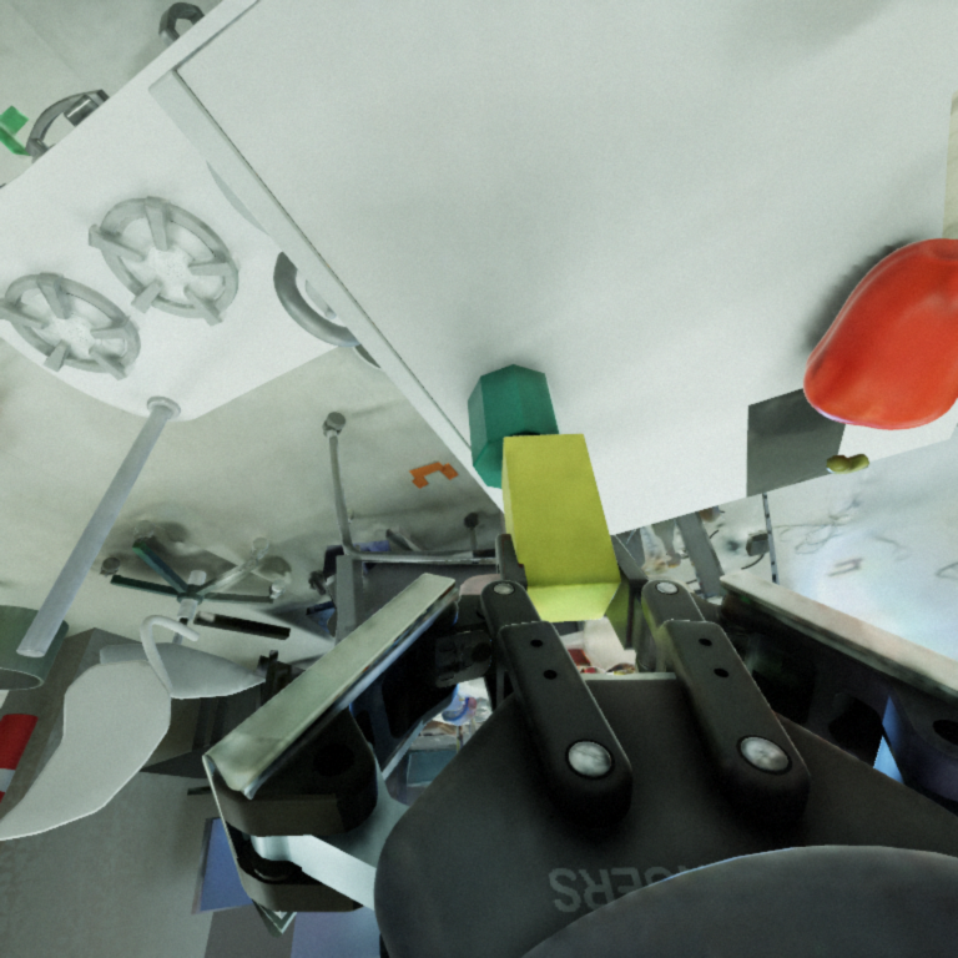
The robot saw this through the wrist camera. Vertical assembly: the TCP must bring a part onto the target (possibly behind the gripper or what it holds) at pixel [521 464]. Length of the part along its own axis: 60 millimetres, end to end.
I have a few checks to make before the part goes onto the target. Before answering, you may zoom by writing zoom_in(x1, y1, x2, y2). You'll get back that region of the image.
zoom_in(400, 380, 690, 670)
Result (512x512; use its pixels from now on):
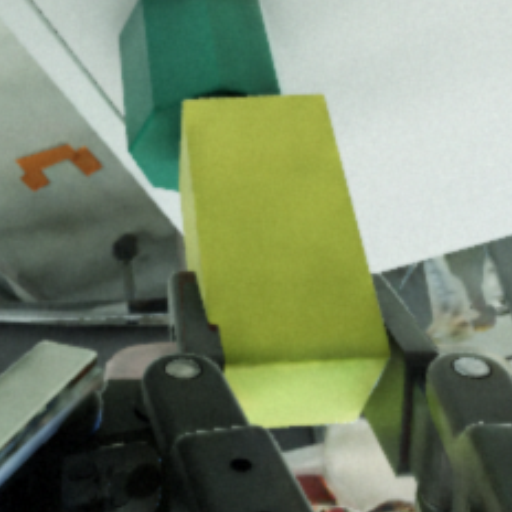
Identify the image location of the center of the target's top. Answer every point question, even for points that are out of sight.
[214, 148]
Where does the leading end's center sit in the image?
[246, 140]
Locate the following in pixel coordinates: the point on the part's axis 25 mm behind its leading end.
[263, 234]
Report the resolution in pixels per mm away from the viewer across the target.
2.7
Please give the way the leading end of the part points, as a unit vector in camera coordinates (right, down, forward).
[-0.05, -0.79, 0.61]
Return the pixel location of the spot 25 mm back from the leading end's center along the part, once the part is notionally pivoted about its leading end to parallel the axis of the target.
[265, 234]
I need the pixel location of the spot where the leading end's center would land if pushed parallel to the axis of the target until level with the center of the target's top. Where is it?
[244, 126]
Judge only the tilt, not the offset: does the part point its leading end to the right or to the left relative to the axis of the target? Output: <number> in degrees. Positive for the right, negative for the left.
1
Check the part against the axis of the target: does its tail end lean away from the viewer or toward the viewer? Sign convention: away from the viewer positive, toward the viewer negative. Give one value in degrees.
0
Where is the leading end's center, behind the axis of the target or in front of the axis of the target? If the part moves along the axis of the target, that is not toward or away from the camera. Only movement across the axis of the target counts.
in front
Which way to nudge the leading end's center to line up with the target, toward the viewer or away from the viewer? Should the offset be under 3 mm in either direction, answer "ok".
away
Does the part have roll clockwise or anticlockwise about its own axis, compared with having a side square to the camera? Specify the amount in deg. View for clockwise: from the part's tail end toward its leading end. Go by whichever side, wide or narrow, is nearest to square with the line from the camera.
clockwise, 12°
